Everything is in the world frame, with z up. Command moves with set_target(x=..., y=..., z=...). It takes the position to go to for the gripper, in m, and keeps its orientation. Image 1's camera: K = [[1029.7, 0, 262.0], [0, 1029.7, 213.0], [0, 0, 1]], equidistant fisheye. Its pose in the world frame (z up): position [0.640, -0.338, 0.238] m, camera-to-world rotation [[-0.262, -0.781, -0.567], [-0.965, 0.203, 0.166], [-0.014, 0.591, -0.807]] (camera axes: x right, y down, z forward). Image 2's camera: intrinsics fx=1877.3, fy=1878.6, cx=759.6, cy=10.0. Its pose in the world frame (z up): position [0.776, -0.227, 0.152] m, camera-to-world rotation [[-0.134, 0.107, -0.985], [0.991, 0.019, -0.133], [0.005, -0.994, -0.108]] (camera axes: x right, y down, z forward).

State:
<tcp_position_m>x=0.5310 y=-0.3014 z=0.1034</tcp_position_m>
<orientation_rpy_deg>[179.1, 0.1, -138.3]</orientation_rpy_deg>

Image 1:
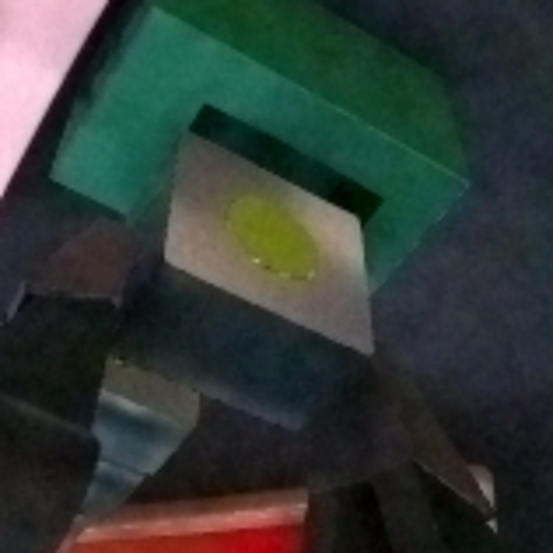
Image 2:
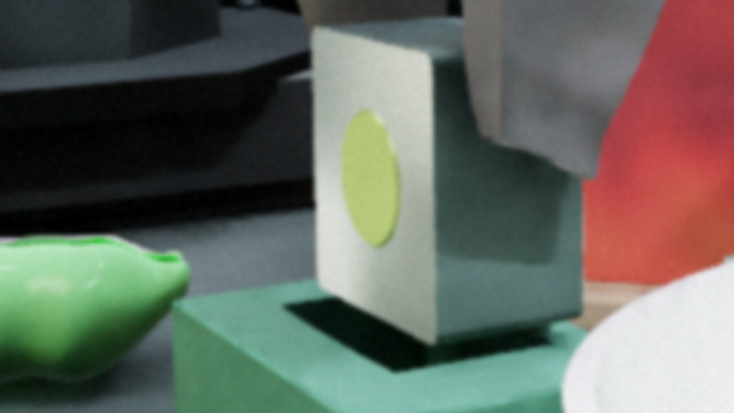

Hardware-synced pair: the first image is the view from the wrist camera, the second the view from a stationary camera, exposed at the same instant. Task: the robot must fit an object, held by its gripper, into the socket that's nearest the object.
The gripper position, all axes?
x=0.5310 y=-0.3014 z=0.1034

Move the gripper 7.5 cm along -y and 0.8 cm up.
set_target(x=0.5310, y=-0.3764, z=0.1114)
